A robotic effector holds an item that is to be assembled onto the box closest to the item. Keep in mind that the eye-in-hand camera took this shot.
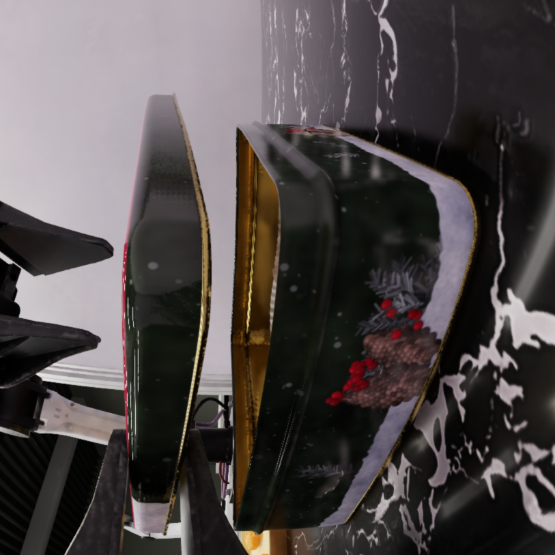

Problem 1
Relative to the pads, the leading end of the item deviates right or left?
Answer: Right

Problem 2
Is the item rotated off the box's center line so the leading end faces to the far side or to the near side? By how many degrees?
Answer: 9° to the far side

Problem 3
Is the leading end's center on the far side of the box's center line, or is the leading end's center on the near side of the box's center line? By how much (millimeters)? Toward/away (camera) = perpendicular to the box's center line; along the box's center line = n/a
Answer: Can't tell exactly from this view: probably between 24 mm to the near side and 2 mm to the far side. I'd look again from closer, or from another side.

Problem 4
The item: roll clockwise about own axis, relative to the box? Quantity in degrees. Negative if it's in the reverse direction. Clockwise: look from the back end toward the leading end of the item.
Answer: 9

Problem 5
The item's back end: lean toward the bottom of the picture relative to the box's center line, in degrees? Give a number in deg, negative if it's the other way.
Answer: 0

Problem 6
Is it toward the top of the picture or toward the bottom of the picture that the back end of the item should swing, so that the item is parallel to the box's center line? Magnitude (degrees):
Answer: 0°
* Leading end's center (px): (174, 308)
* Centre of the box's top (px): (243, 308)
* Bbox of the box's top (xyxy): [230, 120, 286, 539]
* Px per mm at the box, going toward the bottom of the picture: 2.0
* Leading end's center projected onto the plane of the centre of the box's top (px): (245, 309)
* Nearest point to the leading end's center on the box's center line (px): (177, 307)
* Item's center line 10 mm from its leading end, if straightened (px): (153, 308)
